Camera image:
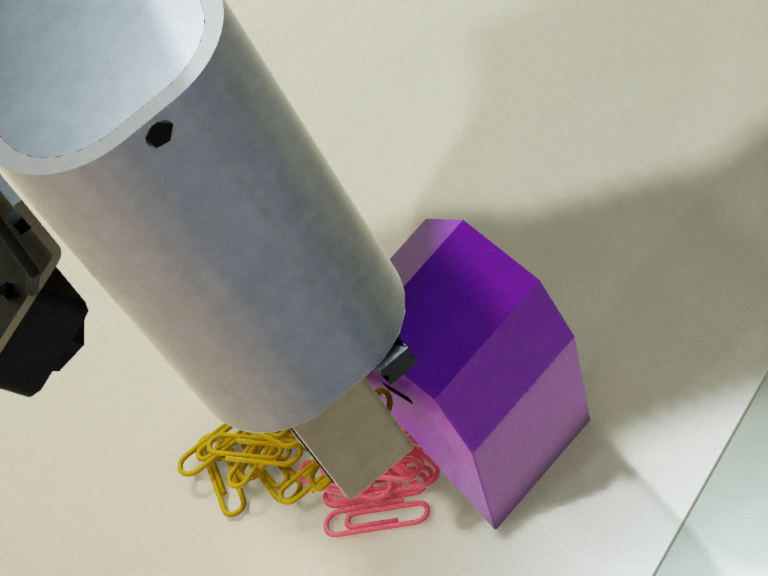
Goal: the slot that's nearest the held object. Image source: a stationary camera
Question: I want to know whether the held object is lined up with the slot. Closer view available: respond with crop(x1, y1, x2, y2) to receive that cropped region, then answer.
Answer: crop(350, 330, 450, 430)
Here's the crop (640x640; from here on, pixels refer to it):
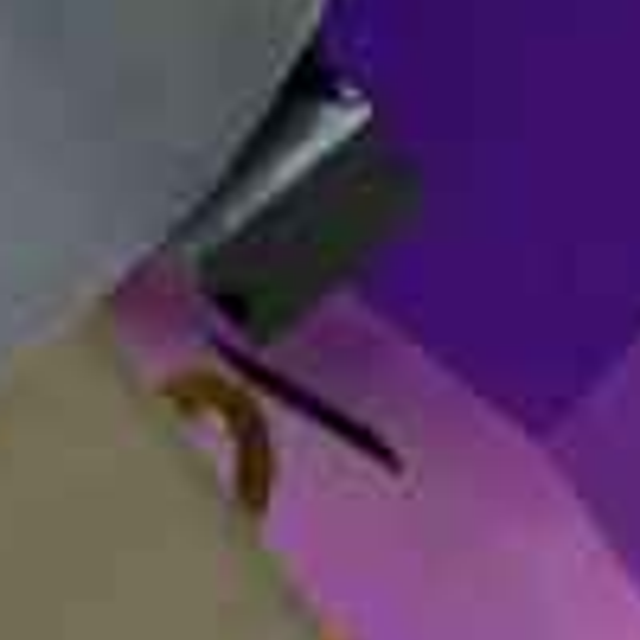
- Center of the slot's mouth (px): x=305, y=403
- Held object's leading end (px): x=249, y=391
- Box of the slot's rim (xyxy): [207, 334, 403, 472]
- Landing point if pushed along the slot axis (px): x=271, y=366
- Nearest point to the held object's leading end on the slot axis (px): x=282, y=428
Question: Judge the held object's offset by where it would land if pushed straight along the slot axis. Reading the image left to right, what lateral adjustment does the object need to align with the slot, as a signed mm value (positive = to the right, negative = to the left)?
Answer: +2 mm
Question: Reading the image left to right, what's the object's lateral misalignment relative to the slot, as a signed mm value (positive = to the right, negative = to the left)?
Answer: -2 mm
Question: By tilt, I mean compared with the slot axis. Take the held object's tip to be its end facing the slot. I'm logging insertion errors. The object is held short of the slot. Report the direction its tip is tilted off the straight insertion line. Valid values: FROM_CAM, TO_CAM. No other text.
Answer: TO_CAM
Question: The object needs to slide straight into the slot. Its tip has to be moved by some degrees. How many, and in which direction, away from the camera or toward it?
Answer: 23 degrees, away from the camera.
